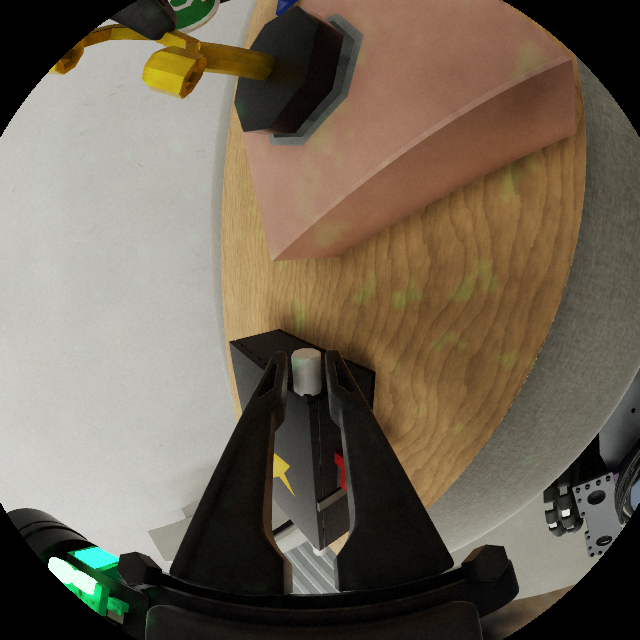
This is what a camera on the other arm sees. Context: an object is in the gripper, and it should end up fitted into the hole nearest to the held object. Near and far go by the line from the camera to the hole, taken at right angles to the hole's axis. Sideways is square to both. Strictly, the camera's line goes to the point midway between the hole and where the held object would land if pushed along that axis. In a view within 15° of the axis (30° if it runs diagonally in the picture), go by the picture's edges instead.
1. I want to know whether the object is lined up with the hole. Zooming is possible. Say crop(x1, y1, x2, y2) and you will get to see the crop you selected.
crop(180, 0, 430, 250)
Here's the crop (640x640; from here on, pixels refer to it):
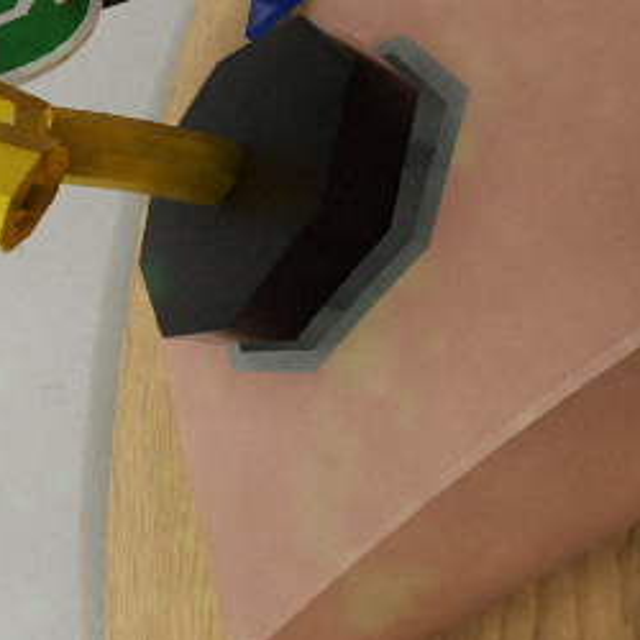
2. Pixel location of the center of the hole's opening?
(310, 199)
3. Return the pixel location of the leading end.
(287, 191)
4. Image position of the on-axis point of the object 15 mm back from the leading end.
(184, 165)
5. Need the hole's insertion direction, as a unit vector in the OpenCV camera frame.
[0.78, -0.20, 0.59]
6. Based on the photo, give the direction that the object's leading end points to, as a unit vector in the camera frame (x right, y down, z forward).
[0.75, -0.27, 0.60]
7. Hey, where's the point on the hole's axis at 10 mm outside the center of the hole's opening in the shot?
(244, 178)
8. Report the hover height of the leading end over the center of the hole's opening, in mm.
3.5 mm
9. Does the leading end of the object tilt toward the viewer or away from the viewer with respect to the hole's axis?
Away
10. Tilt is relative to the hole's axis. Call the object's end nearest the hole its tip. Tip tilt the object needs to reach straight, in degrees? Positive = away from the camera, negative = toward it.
-4°
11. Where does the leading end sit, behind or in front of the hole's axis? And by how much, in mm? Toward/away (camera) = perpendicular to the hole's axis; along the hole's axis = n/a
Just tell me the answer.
Behind, 0.3 mm
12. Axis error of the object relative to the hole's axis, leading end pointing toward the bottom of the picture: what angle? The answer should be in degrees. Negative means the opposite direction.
-1
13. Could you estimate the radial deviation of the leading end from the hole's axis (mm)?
0.3 mm
